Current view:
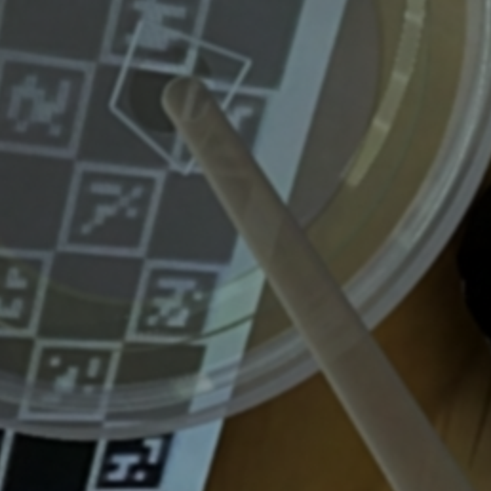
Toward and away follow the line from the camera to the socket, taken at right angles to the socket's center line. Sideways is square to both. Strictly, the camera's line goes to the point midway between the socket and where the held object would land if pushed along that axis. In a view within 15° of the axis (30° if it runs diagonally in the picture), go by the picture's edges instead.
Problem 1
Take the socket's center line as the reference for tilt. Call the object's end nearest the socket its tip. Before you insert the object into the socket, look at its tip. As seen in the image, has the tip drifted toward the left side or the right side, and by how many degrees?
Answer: The right side, 5.2 degrees
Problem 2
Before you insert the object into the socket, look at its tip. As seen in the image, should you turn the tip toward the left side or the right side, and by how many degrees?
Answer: The left side, 5.2 degrees
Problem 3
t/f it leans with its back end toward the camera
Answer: true
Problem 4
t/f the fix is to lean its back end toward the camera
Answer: false
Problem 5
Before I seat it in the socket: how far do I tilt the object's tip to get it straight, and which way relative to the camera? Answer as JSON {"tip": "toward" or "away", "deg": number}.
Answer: {"tip": "toward", "deg": 8.4}
